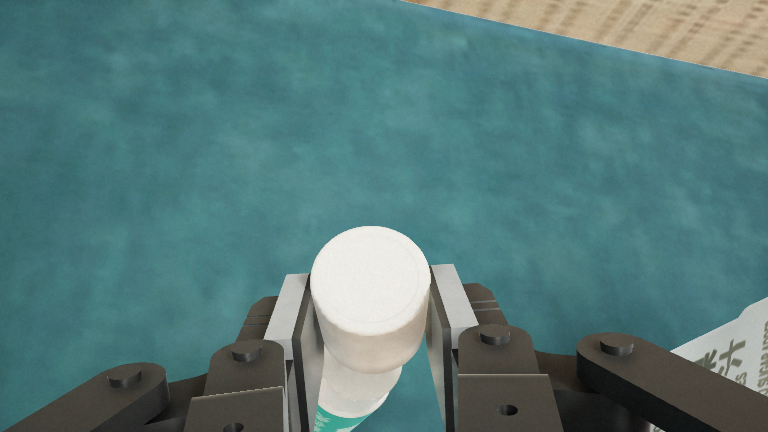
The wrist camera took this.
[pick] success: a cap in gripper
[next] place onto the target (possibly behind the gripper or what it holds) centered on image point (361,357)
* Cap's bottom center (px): (372, 323)
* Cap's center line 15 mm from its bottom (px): (371, 298)
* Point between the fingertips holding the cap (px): (373, 321)
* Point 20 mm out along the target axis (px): (380, 332)
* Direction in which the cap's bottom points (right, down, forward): [0.01, 0.51, 0.86]
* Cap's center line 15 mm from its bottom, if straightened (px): (388, 301)
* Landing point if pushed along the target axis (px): (361, 338)
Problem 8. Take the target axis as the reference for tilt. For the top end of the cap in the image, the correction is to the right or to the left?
right
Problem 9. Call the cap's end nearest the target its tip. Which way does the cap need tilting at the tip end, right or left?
Left
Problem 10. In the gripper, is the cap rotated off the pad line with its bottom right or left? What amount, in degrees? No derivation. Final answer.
1 degree left
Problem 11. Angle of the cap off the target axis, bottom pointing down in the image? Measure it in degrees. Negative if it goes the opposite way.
2
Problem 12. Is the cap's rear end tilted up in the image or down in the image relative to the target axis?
Up
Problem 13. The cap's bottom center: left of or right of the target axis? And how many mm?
0.0 mm
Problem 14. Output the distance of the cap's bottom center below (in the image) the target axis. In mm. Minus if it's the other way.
-4.8
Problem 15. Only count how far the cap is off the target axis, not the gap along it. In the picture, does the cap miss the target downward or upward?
It misses upward in the picture.
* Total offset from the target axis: 4.8 mm
